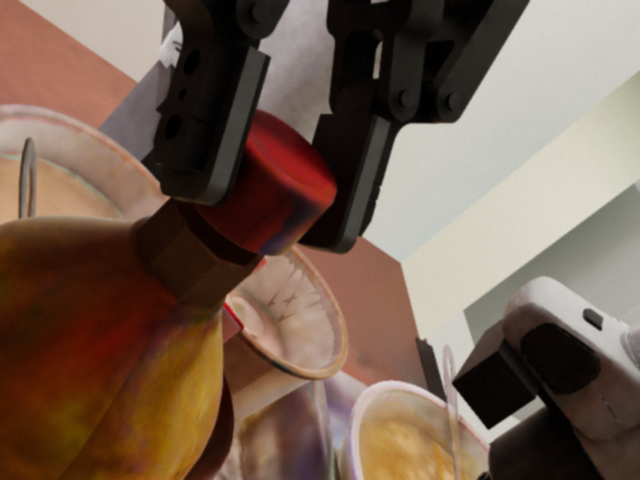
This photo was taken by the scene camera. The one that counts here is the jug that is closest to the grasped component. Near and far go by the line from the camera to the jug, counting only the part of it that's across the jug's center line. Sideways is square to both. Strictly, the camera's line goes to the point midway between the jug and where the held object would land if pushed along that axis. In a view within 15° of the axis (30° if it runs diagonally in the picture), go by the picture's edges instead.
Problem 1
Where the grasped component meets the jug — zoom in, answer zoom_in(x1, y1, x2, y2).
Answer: zoom_in(130, 110, 340, 320)
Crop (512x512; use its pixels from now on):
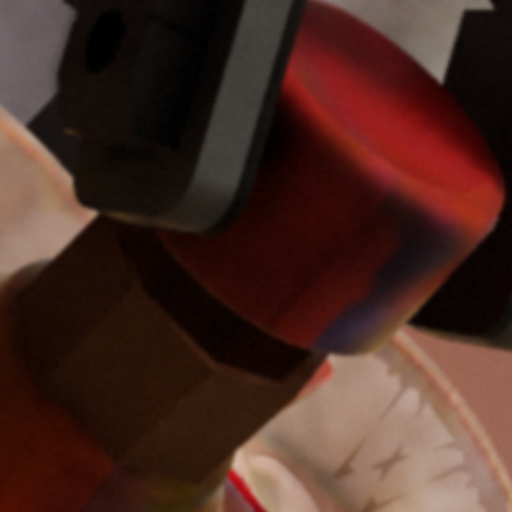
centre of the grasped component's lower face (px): [260, 239]
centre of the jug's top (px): [221, 281]
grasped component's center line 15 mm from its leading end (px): [341, 142]
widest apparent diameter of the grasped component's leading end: 329 px
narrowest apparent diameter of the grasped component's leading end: 147 px
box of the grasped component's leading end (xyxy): [119, 122, 391, 361]
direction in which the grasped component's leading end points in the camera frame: [-0.62, 0.67, 0.42]
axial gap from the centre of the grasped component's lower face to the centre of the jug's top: 4 mm
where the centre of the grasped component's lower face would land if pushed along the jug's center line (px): [236, 262]
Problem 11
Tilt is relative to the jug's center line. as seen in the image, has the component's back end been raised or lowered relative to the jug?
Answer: it's been raised.
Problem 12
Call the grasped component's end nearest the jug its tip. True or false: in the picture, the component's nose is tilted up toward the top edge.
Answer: False
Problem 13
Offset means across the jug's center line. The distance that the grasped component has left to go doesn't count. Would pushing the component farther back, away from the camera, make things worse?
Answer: Yes
